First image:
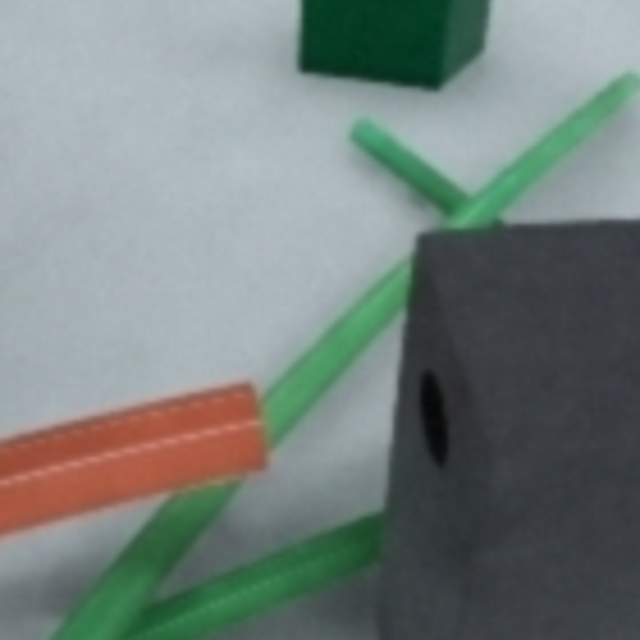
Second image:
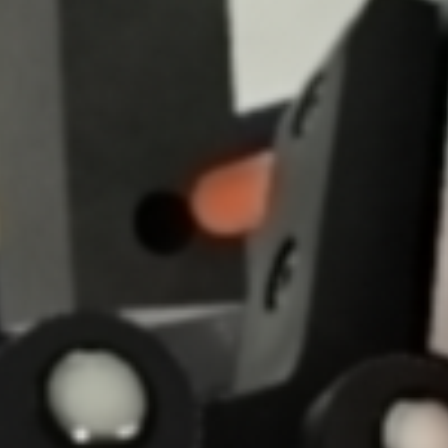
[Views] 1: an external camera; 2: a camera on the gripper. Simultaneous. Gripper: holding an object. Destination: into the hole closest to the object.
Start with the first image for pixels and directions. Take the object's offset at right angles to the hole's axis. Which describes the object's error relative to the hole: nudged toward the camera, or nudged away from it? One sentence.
It's nudged away from the camera.
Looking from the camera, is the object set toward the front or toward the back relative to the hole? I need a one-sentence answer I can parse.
It is set toward the back.
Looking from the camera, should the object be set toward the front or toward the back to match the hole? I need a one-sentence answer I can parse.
It should be set toward the front.
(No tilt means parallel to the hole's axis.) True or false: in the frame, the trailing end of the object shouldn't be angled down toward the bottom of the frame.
True
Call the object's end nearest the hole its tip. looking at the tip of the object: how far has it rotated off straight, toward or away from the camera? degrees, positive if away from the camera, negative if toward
+5°
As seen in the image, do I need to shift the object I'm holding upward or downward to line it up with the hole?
downward
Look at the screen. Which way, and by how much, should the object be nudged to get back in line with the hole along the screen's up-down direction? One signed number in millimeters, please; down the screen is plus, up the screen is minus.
+2 mm
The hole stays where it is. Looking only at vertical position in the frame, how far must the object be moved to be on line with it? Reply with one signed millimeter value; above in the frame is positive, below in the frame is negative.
-2 mm
